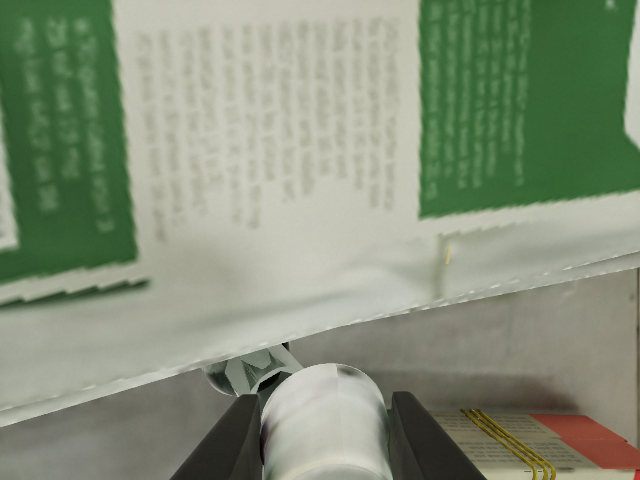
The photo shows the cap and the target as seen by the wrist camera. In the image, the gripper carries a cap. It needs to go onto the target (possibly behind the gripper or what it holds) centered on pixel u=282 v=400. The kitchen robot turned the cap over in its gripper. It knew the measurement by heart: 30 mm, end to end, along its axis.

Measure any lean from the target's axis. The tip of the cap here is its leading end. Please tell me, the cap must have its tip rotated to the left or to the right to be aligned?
To the left.
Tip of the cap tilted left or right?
Right
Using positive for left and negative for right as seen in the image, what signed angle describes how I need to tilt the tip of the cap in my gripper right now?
17°
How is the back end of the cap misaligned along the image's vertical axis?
Tilted down
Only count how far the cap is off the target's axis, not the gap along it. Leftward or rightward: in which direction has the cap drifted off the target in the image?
Leftward
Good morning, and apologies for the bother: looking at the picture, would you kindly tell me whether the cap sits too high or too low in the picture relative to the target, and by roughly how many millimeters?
Too high, by 14 mm
